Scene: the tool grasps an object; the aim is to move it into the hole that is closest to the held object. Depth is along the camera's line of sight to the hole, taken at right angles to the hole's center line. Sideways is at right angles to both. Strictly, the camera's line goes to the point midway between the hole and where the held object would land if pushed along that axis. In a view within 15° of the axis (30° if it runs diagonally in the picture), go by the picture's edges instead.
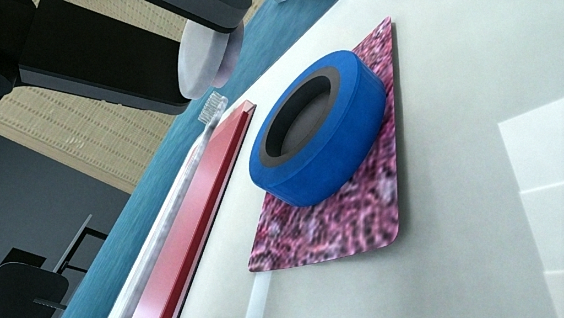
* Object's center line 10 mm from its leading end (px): (190, 37)
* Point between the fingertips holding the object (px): (185, 34)

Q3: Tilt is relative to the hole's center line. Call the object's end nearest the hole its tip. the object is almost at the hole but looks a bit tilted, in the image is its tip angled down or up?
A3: its tip is angled up.

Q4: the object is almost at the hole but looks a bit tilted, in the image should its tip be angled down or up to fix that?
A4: its tip should be angled down.
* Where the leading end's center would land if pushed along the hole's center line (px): (302, 111)

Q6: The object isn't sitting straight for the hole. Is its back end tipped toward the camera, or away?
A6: Toward
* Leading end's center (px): (227, 53)
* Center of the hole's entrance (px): (295, 115)

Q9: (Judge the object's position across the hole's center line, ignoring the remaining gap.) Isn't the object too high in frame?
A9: Yes

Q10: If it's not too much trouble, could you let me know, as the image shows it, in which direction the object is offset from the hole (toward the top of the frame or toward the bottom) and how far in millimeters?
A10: Toward the top of the frame, 2.4 mm

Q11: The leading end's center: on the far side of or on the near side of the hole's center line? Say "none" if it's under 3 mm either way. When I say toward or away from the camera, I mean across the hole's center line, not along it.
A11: none

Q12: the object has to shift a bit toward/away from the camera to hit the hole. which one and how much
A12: away, 2.1 mm
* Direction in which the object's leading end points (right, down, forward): [0.82, 0.18, 0.54]
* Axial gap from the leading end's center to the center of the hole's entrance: 27.5 mm
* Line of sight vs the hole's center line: 68 degrees
